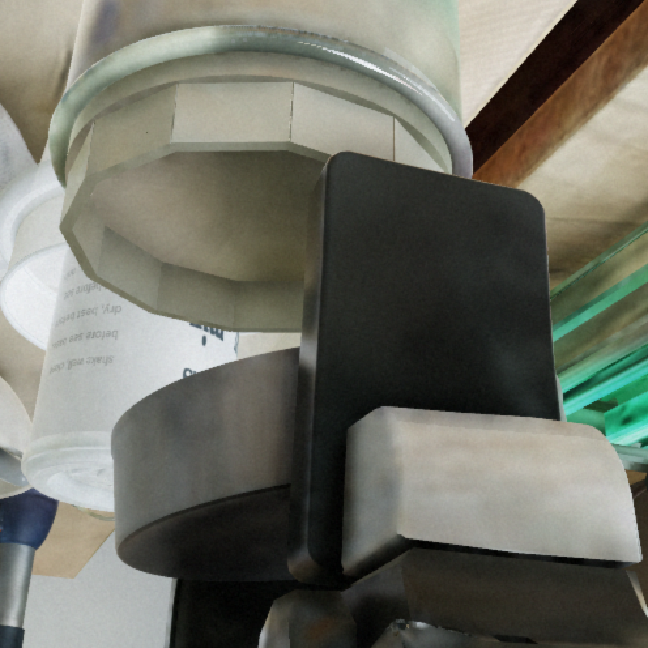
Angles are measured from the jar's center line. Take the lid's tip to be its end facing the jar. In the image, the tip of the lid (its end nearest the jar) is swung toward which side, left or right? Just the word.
left

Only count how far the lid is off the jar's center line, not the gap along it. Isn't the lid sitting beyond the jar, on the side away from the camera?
Yes

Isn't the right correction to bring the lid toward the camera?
Yes

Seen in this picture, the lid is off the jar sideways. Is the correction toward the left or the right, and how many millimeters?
Toward the left, 10 mm
